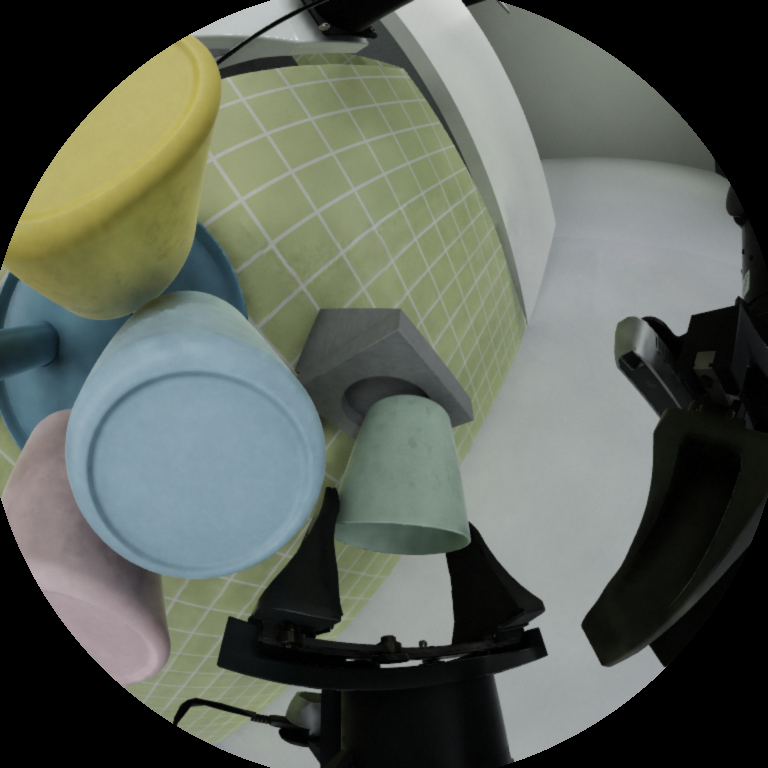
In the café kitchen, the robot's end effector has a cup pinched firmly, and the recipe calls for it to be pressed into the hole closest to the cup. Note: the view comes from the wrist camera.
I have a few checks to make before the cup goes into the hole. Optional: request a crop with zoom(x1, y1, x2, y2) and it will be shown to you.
zoom(240, 330, 520, 610)
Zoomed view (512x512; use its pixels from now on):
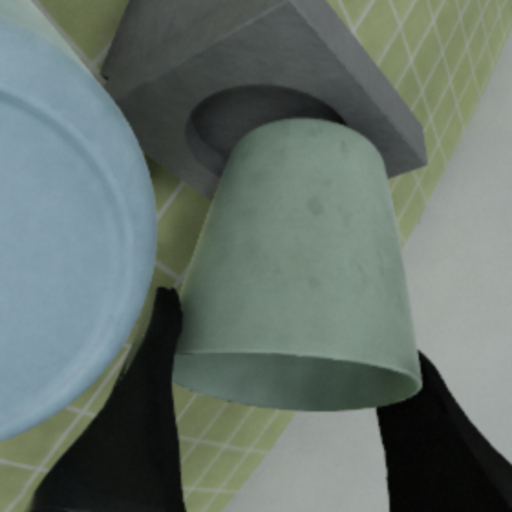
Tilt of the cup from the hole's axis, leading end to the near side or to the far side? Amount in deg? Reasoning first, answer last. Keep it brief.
If it were straight, the cup would be seen about 54° from end-on
It's seen about 52° from end-on
Its tail end leans 54 - 52 = 2° to the near side, so its leading end points to the far side
=> Far side, 2°
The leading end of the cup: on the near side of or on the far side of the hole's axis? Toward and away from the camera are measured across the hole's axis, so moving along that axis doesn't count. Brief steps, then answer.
Leading end at (306, 164), hole at (267, 144)
Gap along the axis ≈ 3.6 mm
Pushed straight in, it lands at (306, 157)
Its miss has a component of 9.1 px to the far side
Scale that way ≈ 1.66 px/mm
Offset = 9.1 / 1.66 = 5.5 mm
=> Far side
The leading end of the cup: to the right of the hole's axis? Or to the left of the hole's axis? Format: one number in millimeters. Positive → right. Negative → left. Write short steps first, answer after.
Leading end at (306, 164), hole at (267, 144)
Gap along the axis ≈ 3.6 mm
Pushed straight in, it lands at (306, 157)
Its miss has a component of 40.2 px right
Scale that way ≈ 2.7 px/mm
Offset = 40.2 / 2.7 = 14.9 mm
=> 14.9
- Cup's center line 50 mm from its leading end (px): (297, 289)
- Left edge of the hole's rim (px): (185, 137)
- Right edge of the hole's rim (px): (351, 151)
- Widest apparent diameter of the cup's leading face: 146 px
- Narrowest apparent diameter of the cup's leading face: 89 px
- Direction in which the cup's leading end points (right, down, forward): [0.11, -0.71, 0.70]
